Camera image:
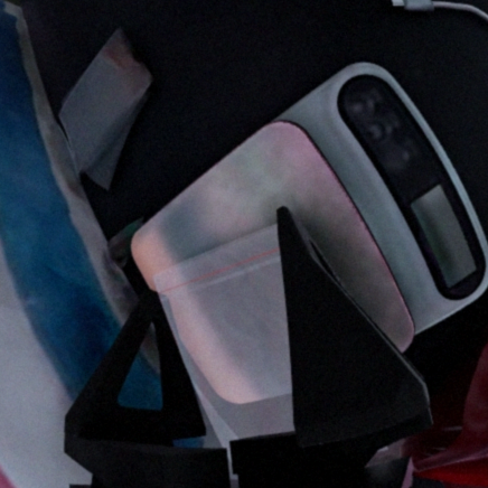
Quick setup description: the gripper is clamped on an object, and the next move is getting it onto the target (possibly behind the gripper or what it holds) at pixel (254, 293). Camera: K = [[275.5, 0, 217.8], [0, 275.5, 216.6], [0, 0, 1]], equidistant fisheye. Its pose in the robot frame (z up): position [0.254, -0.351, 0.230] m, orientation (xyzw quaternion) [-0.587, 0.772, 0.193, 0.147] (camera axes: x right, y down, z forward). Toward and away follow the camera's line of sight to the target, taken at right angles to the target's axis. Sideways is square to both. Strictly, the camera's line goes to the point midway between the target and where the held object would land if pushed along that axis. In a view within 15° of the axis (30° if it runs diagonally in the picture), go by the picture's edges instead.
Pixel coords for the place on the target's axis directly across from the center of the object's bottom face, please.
(231, 317)

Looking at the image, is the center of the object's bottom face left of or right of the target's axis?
Right

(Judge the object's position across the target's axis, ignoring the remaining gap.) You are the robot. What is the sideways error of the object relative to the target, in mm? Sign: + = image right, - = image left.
+21 mm

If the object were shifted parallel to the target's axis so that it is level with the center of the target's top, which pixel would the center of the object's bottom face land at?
(275, 334)

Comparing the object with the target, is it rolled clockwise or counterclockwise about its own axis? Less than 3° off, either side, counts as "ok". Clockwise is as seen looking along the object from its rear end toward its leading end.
ok

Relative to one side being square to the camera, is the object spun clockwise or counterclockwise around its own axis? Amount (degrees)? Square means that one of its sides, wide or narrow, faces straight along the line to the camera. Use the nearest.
Clockwise, 21.1°

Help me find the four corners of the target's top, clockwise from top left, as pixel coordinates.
(123, 240), (287, 106), (423, 345), (225, 407)

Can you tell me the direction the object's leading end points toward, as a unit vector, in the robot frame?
[-0.24, -0.05, -0.97]

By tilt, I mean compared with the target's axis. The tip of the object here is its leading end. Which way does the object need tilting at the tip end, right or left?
Left

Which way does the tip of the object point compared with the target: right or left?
Right

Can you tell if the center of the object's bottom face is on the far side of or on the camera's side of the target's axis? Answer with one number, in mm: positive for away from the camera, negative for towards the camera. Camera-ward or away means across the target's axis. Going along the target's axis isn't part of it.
13

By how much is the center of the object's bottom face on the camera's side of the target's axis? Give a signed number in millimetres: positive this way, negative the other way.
-13

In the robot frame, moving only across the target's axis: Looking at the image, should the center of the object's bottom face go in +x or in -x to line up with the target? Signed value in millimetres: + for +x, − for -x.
24

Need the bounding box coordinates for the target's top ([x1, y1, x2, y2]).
[123, 106, 423, 407]

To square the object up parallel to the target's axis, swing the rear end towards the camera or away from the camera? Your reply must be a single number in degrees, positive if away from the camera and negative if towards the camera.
8.0

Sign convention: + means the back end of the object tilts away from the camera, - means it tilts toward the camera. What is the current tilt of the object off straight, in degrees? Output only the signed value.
-8.0

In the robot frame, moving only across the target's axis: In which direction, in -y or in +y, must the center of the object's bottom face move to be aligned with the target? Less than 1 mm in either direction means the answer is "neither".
+y

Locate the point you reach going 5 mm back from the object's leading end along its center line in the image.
(252, 369)

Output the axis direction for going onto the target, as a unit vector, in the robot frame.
[0.00, 0.00, -1.00]

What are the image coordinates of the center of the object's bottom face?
(257, 364)

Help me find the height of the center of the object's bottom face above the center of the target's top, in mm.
27 mm

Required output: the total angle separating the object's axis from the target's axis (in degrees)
14.1°
